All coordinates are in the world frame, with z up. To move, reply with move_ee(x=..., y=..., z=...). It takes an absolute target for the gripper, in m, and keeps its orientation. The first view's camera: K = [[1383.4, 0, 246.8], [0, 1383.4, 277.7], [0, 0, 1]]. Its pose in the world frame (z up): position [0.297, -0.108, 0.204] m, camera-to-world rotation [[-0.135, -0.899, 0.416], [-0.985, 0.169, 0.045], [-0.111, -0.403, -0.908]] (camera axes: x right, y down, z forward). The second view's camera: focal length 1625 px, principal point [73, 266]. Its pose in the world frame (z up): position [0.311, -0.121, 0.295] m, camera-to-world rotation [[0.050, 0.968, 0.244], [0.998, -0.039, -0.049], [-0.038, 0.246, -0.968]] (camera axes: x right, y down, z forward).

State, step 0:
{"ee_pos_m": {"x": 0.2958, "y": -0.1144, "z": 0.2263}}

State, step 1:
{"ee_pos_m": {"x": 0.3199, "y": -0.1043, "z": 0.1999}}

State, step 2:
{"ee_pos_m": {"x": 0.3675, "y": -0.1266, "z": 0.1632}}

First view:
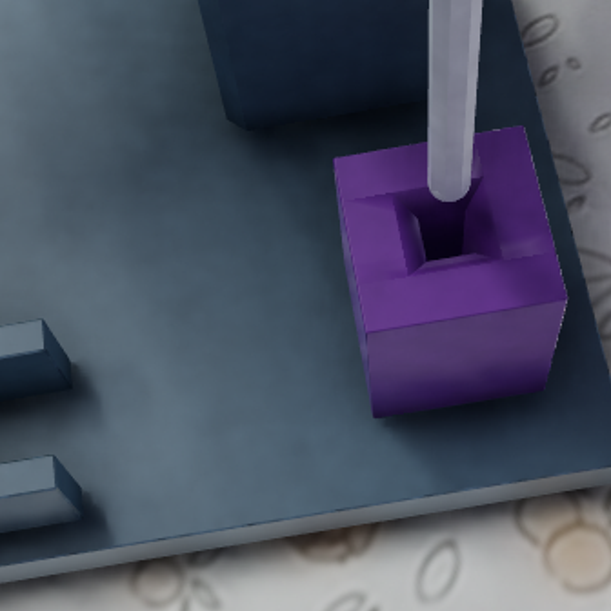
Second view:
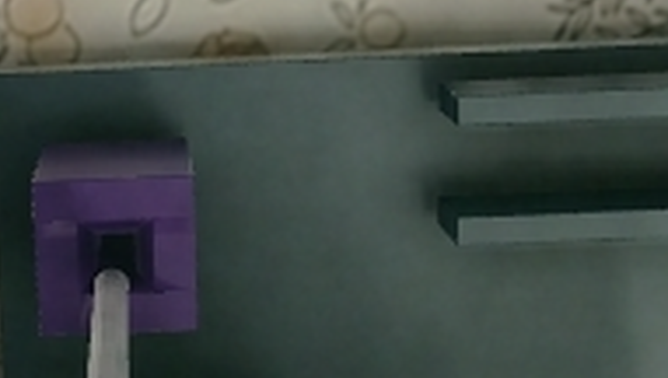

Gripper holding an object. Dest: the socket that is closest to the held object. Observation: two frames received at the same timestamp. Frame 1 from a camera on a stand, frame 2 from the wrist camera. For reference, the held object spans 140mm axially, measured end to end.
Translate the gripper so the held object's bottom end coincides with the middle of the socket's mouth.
move_ee(x=0.3647, y=-0.1259, z=0.1586)
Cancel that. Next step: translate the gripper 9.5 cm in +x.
move_ee(x=0.4625, y=-0.1266, z=0.1632)
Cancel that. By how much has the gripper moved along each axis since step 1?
{"x": 0.0476, "y": -0.0223, "z": -0.0367}
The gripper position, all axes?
{"x": 0.3675, "y": -0.1266, "z": 0.1632}
